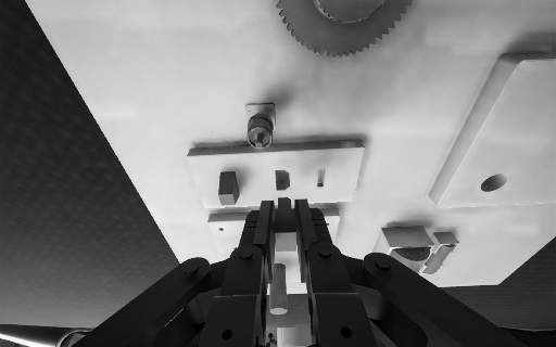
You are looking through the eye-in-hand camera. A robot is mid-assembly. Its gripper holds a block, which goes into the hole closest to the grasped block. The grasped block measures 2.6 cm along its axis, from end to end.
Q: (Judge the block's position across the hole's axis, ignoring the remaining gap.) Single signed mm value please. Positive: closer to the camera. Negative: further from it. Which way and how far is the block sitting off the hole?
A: -3.8
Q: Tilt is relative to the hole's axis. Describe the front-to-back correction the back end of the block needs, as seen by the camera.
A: Leaning toward the camera
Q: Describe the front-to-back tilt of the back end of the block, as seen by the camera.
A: Leaning away from the camera
